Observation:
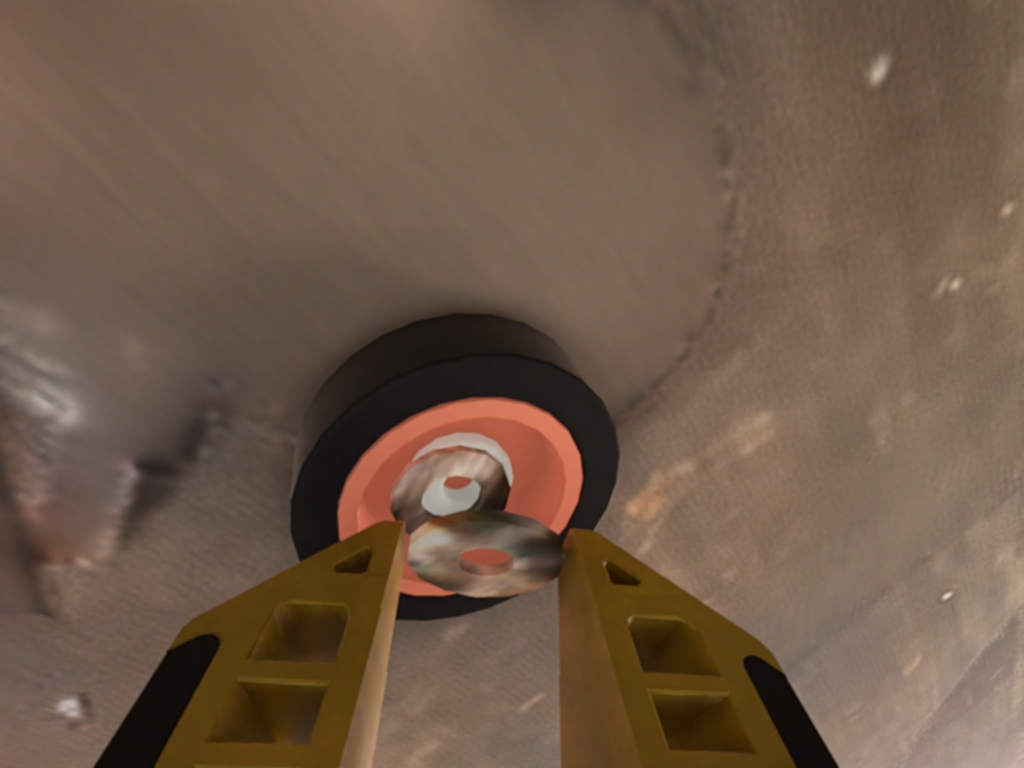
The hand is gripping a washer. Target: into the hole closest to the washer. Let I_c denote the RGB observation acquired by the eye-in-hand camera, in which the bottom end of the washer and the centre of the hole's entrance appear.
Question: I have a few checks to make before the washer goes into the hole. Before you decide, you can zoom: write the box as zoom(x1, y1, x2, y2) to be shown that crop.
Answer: zoom(300, 330, 710, 740)
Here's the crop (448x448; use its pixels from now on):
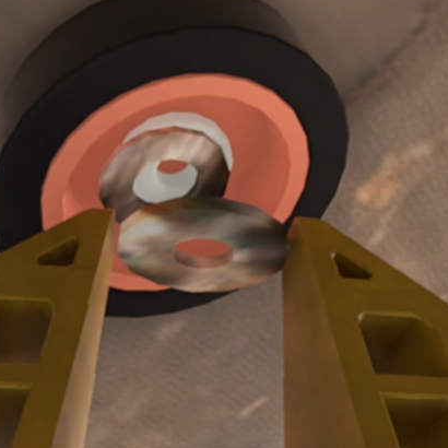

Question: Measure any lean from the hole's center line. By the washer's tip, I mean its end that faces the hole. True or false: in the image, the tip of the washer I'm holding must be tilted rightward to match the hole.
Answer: False

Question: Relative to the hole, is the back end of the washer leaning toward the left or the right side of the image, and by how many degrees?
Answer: Toward the left side, 16.6 degrees

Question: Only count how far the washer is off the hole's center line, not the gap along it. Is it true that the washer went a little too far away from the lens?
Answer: Yes

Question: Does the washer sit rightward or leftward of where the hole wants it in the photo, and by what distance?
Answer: Rightward, 2 mm

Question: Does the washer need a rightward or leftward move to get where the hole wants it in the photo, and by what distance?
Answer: Leftward, 2 mm

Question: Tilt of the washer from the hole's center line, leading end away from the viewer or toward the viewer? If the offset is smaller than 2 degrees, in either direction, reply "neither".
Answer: Toward

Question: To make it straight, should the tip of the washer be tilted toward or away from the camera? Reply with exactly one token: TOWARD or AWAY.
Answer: AWAY

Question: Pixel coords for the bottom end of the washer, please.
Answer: (203, 242)

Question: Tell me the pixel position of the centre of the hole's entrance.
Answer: (180, 193)

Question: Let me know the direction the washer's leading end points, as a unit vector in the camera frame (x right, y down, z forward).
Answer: [0.00, -0.71, 0.70]

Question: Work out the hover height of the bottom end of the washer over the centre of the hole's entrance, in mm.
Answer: 12

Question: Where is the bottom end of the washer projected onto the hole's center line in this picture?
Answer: (193, 238)

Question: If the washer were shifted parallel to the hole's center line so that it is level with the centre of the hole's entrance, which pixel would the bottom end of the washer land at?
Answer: (190, 196)

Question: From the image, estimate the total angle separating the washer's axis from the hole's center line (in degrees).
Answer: 20.6
